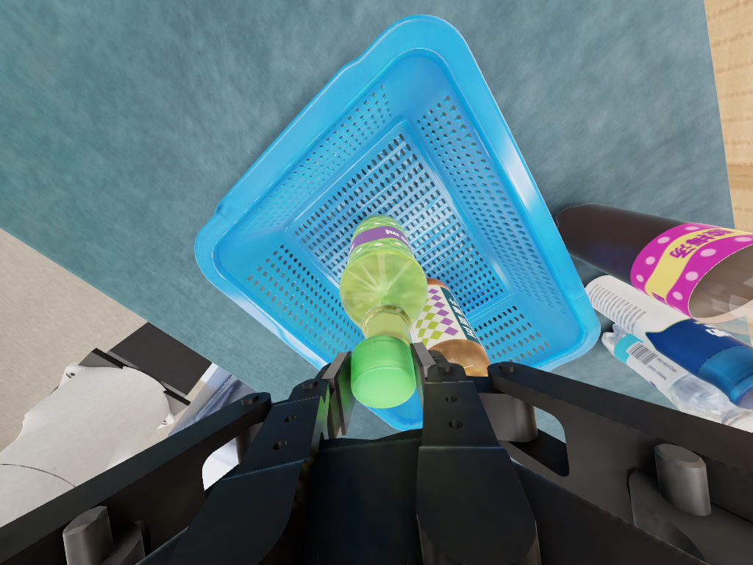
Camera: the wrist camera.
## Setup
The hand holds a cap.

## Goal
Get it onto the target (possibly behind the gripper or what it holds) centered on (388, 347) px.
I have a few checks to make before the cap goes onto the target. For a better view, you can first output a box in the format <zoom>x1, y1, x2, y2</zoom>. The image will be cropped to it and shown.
<zoom>350, 310, 460, 420</zoom>
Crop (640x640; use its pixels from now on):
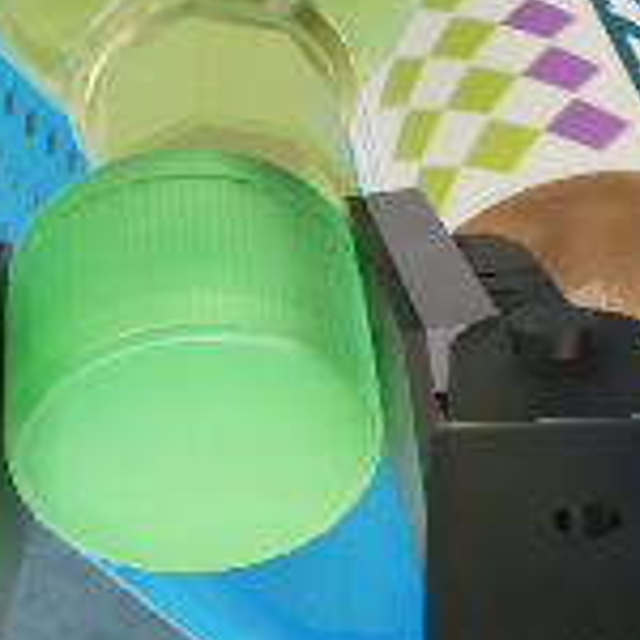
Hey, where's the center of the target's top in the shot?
(222, 220)
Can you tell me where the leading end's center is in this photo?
(183, 281)
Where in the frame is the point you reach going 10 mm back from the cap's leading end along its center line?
(189, 372)
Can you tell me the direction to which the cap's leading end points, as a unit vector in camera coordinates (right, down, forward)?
[-0.03, -0.47, 0.88]
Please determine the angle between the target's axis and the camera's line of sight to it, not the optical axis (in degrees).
42
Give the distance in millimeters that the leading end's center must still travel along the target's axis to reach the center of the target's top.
6.6 mm
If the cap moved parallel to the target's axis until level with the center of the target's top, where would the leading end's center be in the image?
(181, 228)
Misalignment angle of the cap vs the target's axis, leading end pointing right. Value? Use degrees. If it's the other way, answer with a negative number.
-1
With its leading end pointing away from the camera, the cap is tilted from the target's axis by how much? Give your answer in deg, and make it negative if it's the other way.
-1
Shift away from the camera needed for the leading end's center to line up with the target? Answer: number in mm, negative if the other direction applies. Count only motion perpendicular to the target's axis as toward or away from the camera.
-0.7
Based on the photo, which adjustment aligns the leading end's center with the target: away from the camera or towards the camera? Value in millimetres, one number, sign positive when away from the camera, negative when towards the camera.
-0.7
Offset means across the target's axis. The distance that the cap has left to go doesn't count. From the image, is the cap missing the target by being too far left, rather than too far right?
Yes
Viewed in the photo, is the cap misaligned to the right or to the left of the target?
Left
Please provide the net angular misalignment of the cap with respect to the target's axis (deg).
1
